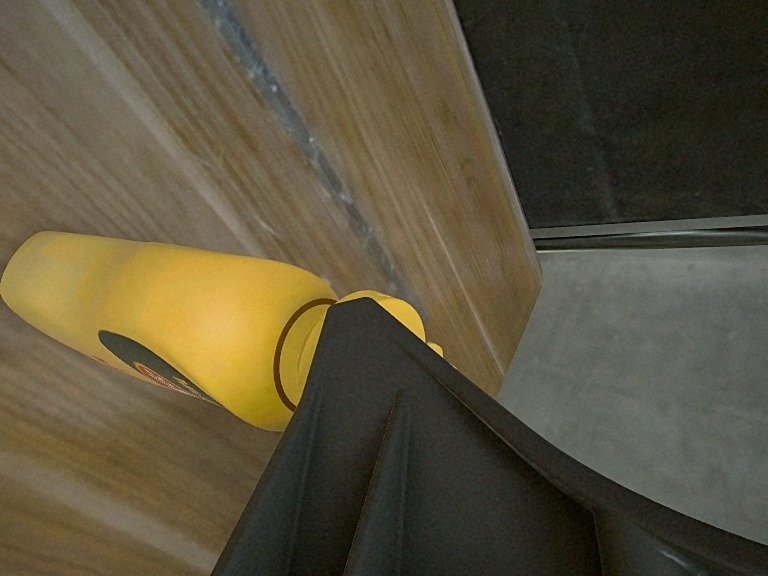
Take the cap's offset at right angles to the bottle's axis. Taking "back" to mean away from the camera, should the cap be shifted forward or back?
back

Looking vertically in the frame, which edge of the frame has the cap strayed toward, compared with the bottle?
The top edge

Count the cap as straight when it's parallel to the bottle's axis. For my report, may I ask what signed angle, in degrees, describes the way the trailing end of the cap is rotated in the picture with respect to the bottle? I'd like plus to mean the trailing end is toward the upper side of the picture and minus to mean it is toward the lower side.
-8.8°

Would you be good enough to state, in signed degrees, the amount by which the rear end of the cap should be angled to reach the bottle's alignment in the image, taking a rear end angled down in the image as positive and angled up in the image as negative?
-8.8°

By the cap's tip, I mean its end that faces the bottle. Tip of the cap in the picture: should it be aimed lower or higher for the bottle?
lower
